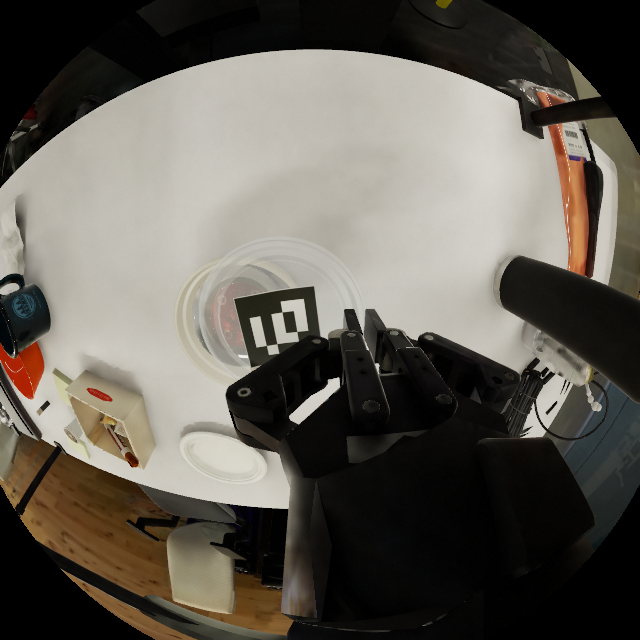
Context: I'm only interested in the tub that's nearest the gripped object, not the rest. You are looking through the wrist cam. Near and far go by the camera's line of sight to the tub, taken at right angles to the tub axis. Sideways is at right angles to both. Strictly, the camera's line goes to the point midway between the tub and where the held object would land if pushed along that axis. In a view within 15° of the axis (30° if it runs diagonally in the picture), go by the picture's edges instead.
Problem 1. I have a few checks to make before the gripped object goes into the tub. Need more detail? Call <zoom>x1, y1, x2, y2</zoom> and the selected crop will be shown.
<zoom>90, 90, 470, 470</zoom>
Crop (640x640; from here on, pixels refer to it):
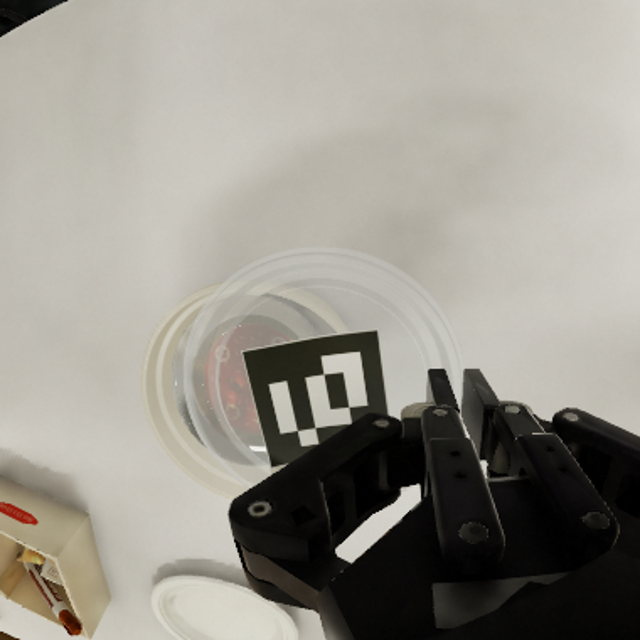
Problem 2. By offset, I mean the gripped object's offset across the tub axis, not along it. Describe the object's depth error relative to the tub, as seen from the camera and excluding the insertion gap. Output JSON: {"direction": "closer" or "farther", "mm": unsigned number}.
{"direction": "closer", "mm": 24.3}
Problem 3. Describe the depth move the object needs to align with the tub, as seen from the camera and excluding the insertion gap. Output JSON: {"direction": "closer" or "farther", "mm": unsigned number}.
{"direction": "farther", "mm": 24.3}
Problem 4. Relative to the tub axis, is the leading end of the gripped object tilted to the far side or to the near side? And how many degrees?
Far side, 1 degree
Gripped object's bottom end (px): x=321, y=390
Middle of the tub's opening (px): x=250, y=408
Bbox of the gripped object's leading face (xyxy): [206, 266, 442, 489]
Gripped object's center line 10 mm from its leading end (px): x=319, y=399
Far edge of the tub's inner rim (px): x=219, y=492
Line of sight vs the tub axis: 31 degrees
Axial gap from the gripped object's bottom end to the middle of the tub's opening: 0.35 cm
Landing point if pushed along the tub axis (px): x=322, y=386
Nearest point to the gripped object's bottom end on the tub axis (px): x=248, y=411
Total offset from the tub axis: 3.52 cm
